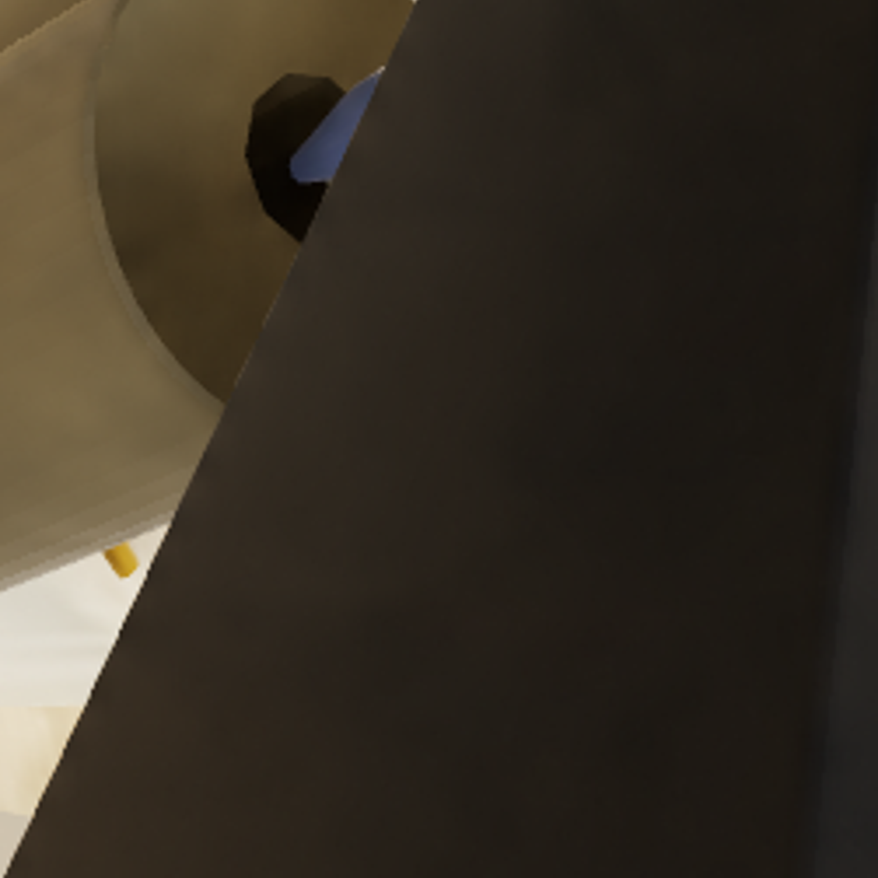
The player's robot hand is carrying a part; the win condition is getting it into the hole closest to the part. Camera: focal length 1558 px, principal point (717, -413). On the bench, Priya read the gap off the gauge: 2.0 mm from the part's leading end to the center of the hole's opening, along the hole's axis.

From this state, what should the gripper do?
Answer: Shift the part 3.7 mm away from the viewer. Then push it straight in.
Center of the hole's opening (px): (318, 159)
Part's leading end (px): (301, 168)
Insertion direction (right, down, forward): [-0.78, 0.49, 0.39]
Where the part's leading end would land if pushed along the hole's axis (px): (281, 178)
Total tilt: 2°
